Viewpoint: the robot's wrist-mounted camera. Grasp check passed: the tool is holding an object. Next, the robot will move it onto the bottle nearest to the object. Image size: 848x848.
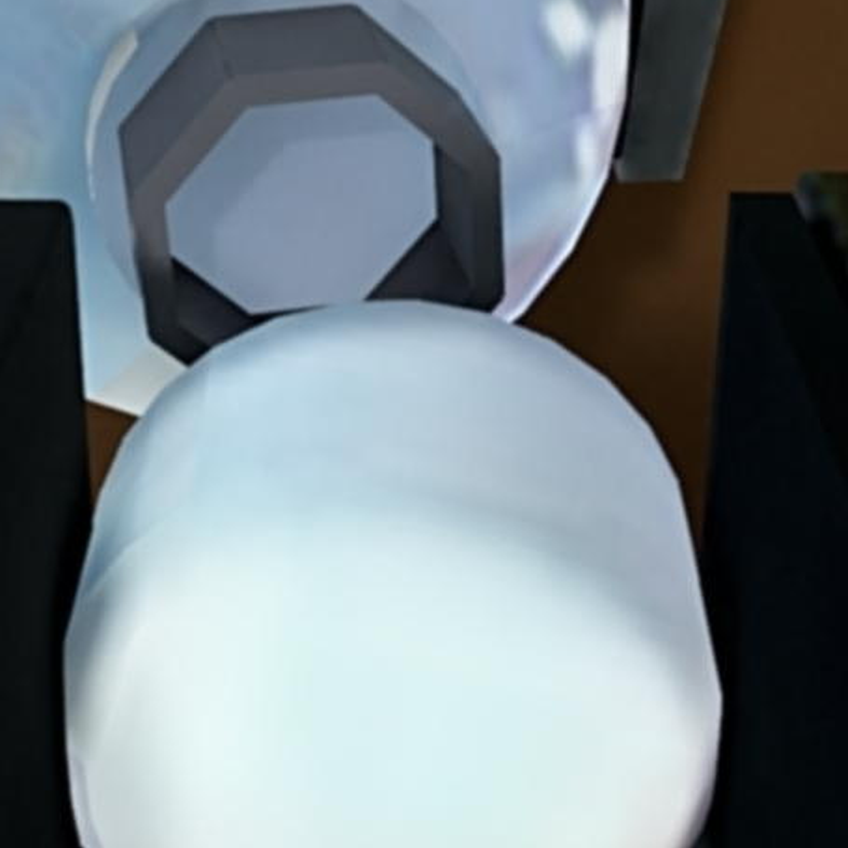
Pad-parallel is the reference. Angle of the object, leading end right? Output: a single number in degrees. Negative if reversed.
0

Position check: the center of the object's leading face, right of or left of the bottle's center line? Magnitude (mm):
2 mm left

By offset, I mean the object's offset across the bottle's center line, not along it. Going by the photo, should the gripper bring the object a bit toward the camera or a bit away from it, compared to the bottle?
A bit toward the camera, 4 mm.

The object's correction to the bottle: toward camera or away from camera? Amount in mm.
Toward camera, 4 mm.

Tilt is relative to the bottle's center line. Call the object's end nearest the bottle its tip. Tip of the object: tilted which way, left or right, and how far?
11° to the right

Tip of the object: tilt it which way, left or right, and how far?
11° to the left

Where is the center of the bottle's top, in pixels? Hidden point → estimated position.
(324, 250)

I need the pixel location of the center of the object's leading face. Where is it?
(392, 573)

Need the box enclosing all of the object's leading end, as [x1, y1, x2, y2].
[94, 301, 689, 810]

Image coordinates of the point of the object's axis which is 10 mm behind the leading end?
(387, 731)

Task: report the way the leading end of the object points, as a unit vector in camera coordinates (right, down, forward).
[-0.01, -0.51, 0.86]

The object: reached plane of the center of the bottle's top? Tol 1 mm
No

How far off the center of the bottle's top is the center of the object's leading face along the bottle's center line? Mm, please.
20 mm

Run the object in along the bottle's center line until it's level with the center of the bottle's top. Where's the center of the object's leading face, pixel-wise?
(314, 351)
